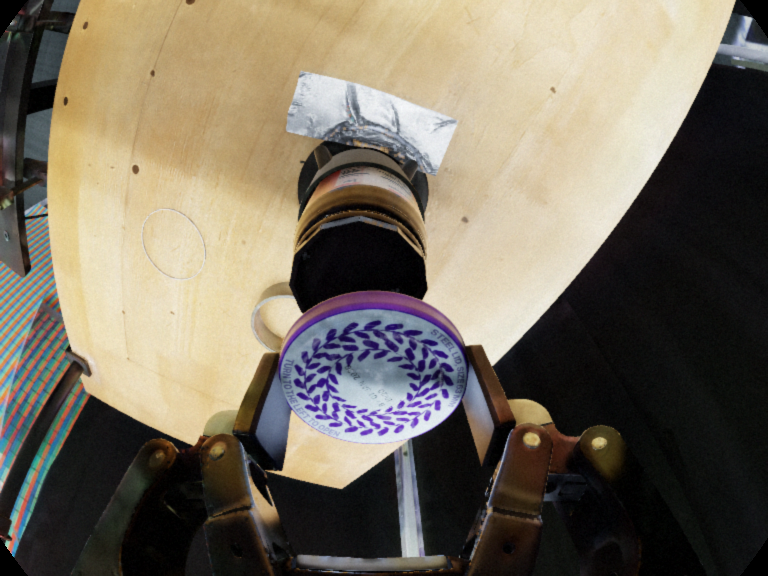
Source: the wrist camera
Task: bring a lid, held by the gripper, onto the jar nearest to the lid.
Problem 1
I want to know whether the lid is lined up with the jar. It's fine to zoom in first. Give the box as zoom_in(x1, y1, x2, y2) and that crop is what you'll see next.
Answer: zoom_in(190, 170, 560, 540)
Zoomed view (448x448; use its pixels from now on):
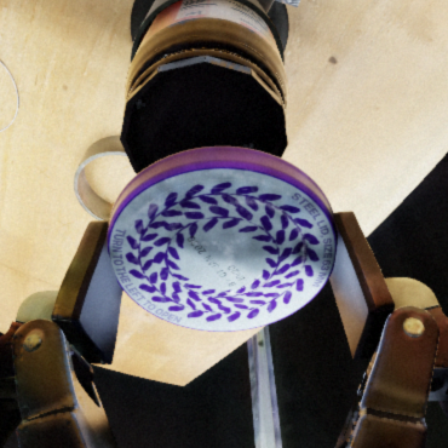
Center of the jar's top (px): (203, 141)
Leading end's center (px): (222, 247)
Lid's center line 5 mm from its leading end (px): (222, 258)
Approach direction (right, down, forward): [-0.03, -0.56, 0.83]
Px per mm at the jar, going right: 2.8
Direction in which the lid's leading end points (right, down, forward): [-0.03, -0.45, 0.89]
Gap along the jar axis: 40 mm
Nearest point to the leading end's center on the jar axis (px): (198, 223)
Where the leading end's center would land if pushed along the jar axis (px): (221, 164)
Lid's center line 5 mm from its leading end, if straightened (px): (222, 260)
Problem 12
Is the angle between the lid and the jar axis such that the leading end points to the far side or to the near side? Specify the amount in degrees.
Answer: 7° to the far side
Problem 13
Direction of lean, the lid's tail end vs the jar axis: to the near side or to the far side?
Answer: Near side
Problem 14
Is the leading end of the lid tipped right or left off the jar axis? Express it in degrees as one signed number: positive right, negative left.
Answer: 0
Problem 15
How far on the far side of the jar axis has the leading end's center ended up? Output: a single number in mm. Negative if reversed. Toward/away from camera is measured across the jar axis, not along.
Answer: +10
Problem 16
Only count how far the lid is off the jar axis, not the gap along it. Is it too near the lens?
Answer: No
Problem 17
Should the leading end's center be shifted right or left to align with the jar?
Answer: Left
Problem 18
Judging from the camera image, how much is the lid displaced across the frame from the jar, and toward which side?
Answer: 7 mm toward the right
